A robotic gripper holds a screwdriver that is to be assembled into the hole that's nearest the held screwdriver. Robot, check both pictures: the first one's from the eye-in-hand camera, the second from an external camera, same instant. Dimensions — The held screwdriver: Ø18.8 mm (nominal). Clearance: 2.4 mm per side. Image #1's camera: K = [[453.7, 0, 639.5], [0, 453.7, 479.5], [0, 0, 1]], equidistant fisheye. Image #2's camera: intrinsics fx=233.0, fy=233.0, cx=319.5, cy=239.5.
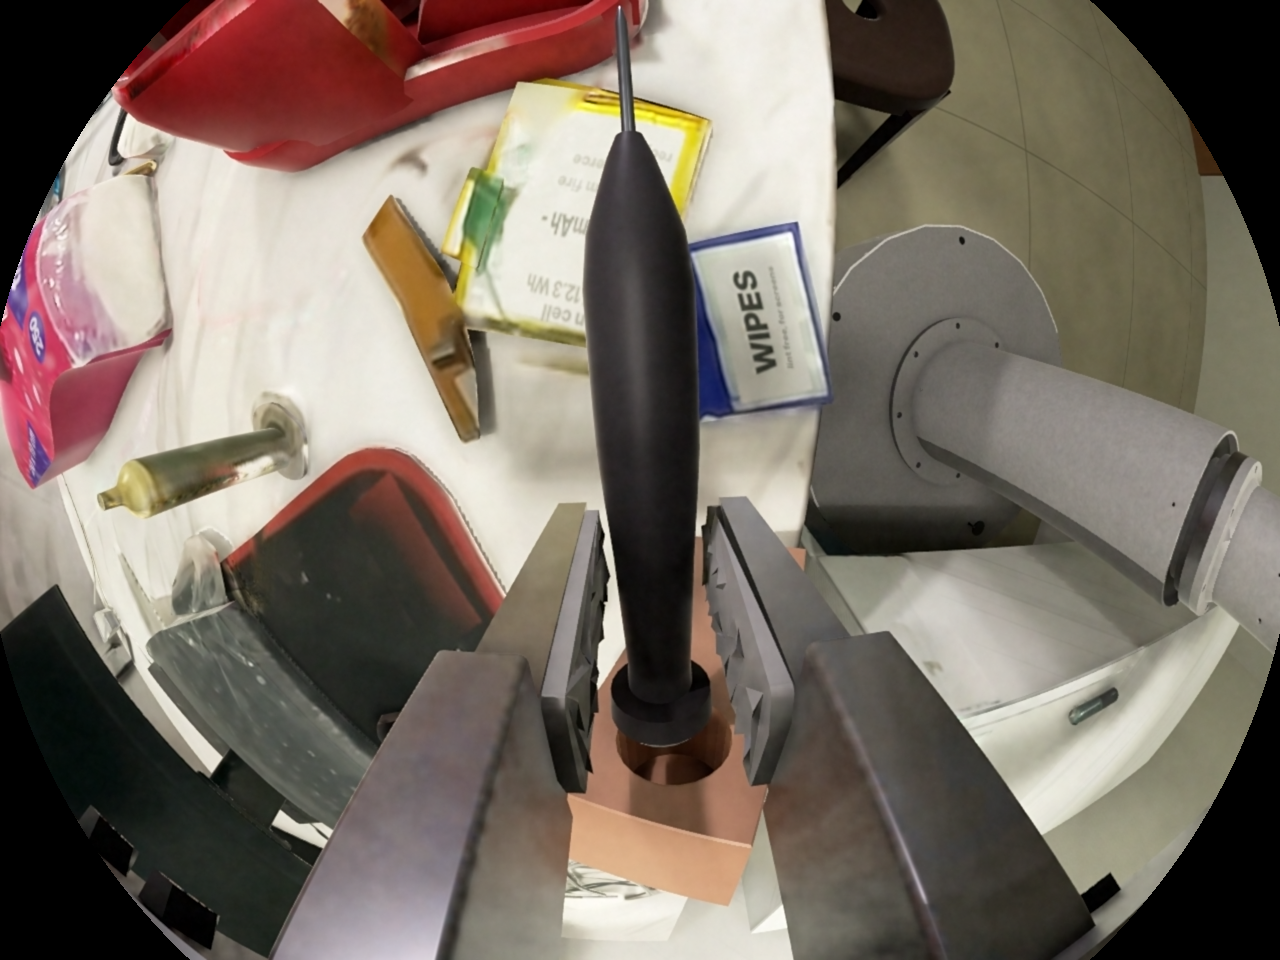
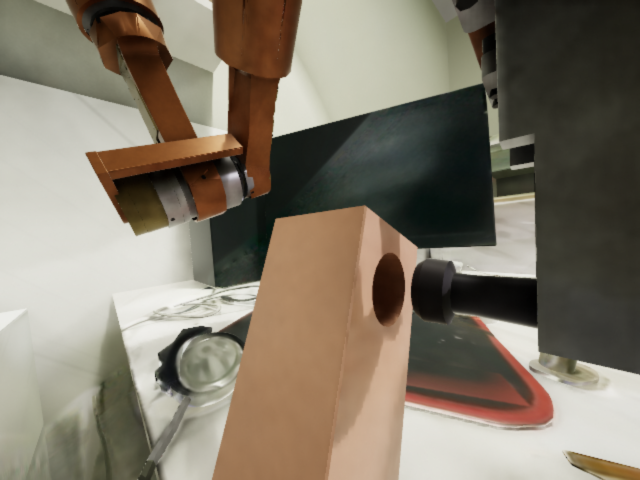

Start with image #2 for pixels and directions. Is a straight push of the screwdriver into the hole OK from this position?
Not yet. Move the screwdriver 2.1 mm toward the viewer. Then push it straight in.
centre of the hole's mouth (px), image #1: (674, 737)
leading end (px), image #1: (661, 714)
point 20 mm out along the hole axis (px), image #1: (674, 671)
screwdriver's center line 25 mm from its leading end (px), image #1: (656, 612)
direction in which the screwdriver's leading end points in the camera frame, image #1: [0.06, 0.94, 0.33]
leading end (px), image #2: (420, 288)
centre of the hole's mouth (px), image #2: (390, 289)
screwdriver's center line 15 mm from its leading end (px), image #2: (478, 295)
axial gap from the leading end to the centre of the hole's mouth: 8.6 mm
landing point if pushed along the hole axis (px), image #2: (393, 285)
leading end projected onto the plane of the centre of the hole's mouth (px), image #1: (662, 740)
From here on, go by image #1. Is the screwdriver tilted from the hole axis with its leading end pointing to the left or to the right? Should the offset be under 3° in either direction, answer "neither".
neither
